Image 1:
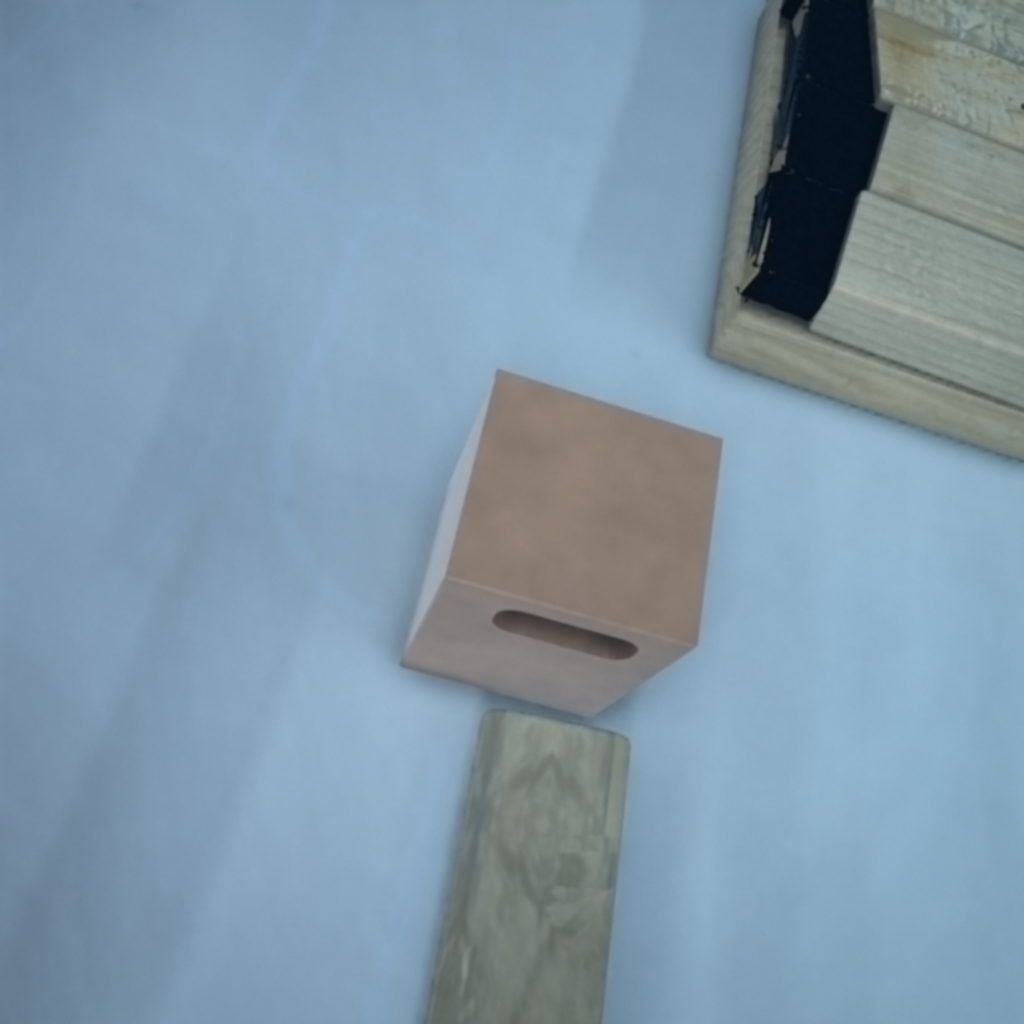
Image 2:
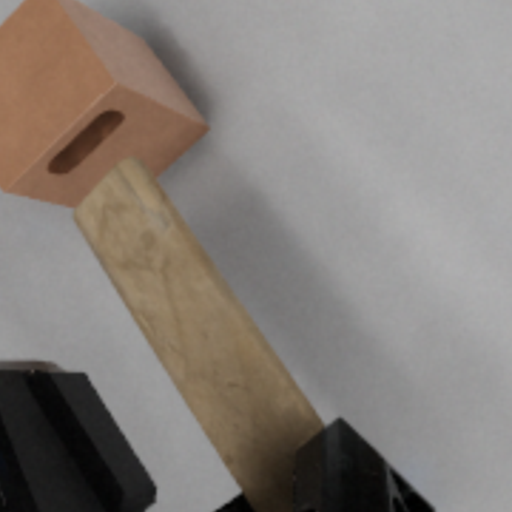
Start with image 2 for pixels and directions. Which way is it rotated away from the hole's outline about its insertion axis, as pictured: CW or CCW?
CCW

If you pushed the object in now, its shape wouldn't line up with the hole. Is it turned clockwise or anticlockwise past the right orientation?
It's turned anticlockwise past it.

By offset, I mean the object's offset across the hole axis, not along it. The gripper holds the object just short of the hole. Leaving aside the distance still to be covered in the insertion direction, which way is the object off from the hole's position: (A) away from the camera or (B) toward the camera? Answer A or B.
B

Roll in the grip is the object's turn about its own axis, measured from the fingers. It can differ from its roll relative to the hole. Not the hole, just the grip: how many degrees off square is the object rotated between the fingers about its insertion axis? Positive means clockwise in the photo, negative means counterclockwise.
-6°

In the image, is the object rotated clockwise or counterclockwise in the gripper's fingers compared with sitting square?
counterclockwise

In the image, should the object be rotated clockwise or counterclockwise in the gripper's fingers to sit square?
clockwise

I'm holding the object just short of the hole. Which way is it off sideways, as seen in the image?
Left.

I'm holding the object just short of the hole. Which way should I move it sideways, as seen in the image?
Right.

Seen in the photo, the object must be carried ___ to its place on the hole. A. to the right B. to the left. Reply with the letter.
A

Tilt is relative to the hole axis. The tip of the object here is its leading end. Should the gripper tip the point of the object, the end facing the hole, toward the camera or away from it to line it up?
Toward the camera
